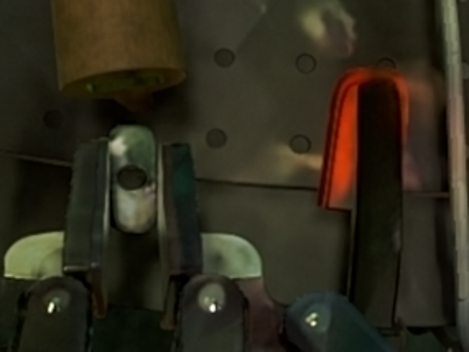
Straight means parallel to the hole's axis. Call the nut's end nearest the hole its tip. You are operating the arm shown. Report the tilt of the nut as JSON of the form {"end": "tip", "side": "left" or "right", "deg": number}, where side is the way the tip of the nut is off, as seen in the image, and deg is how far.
{"end": "tip", "side": "right", "deg": 5.6}
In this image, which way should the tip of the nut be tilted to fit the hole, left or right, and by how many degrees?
Left, 5.6 degrees
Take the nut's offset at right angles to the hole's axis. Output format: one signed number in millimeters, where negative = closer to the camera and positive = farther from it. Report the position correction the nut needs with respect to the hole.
3.7
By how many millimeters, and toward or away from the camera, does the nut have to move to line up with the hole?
3.7 mm away from the camera.
